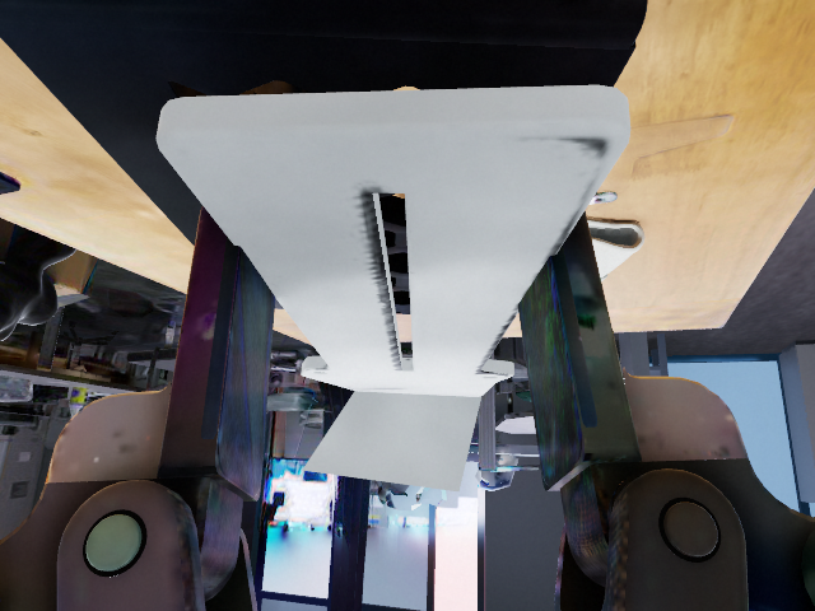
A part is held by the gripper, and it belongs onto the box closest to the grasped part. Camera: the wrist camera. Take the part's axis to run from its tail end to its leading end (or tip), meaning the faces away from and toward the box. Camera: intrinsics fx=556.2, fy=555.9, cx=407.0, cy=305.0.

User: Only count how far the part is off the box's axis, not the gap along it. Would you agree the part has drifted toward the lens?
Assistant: No

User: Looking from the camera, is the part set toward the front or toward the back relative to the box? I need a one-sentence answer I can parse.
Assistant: It is set toward the back.

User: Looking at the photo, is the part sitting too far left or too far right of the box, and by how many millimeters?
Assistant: Too far right, 15.9 mm

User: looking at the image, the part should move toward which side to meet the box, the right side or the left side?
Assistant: the left side

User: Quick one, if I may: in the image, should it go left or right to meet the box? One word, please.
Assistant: left
